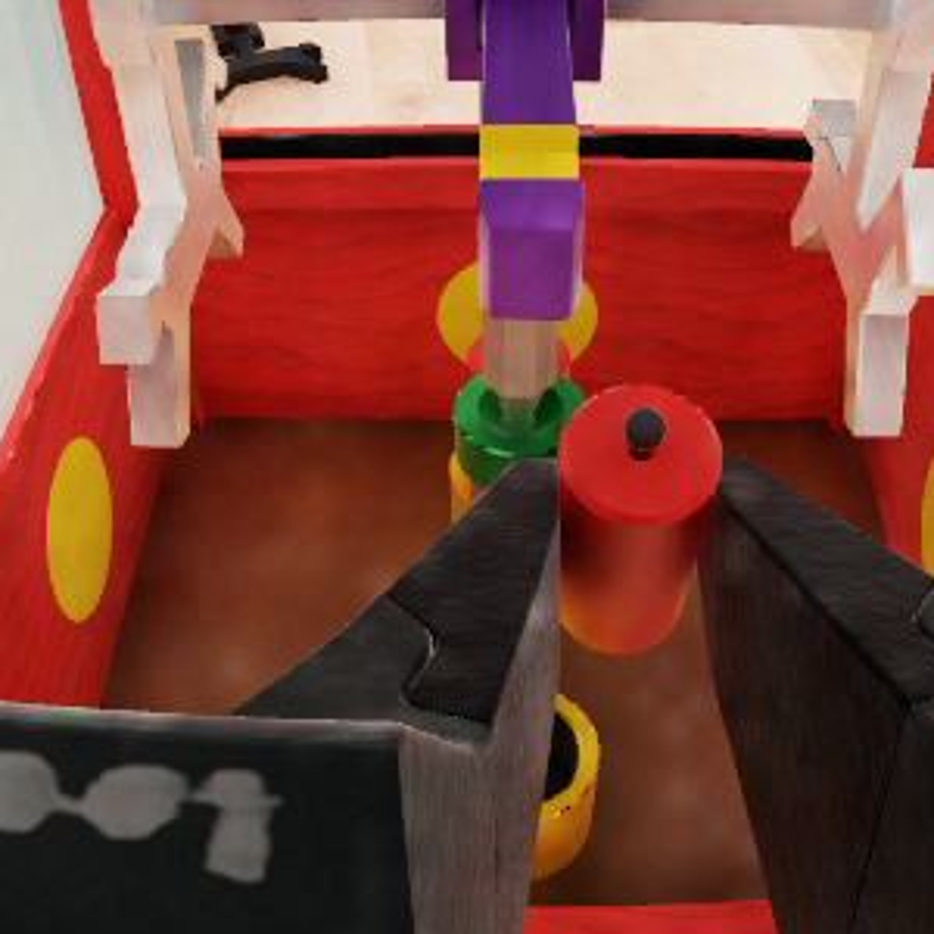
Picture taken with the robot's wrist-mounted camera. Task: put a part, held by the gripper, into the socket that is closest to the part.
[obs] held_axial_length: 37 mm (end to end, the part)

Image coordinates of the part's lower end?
[618, 596]
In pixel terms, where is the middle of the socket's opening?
[517, 751]
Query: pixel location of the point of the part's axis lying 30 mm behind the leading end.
[640, 460]
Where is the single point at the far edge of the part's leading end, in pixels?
[620, 538]
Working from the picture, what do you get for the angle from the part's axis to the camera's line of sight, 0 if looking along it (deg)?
23°
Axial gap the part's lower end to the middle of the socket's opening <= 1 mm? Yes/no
No
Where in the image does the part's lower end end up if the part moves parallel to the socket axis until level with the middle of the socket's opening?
[603, 712]
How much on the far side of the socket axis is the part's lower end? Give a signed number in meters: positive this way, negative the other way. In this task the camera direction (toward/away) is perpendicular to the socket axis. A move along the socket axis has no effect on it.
+0.0065
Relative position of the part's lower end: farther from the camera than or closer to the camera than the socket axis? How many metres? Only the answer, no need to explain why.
Farther, 0.0065 m
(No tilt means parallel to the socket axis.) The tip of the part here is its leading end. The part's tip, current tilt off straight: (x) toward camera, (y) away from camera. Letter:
y
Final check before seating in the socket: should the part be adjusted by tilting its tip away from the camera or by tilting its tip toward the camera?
It should be adjusted by tilting its tip 14° toward the camera.
